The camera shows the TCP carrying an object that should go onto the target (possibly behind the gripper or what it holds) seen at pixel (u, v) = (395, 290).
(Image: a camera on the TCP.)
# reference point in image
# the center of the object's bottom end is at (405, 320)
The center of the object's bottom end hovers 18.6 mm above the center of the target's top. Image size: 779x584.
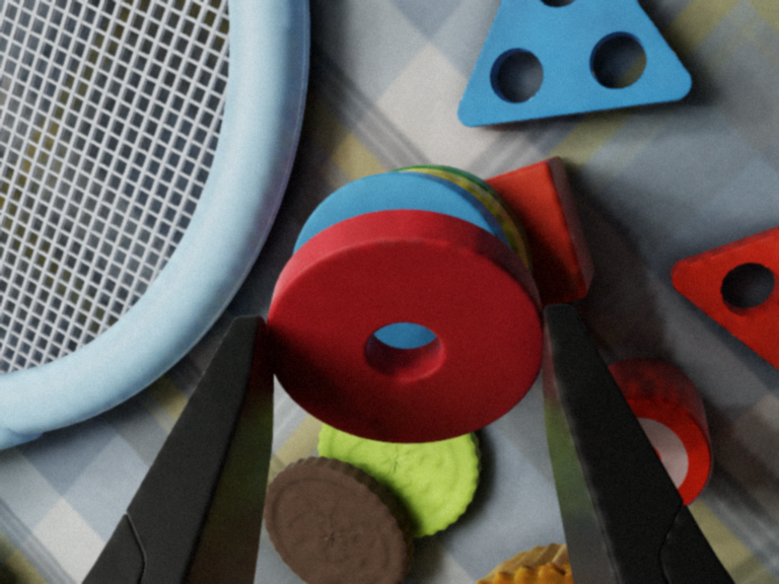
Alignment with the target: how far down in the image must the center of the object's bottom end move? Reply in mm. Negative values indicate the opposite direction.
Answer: -0.8
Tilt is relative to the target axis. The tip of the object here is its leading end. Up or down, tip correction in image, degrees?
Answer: Down 27°
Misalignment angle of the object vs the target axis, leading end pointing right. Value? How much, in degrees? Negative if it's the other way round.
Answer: -14
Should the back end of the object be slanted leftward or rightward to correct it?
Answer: It should be slanted leftward.
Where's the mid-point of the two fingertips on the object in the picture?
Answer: (393, 325)
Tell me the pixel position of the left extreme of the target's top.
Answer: (287, 283)
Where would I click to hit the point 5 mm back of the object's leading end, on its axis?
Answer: (405, 340)
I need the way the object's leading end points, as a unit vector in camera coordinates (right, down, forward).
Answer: [0.04, -0.63, 0.78]
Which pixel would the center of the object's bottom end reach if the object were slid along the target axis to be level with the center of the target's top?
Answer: (433, 296)
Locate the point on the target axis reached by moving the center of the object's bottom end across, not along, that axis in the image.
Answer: (362, 312)
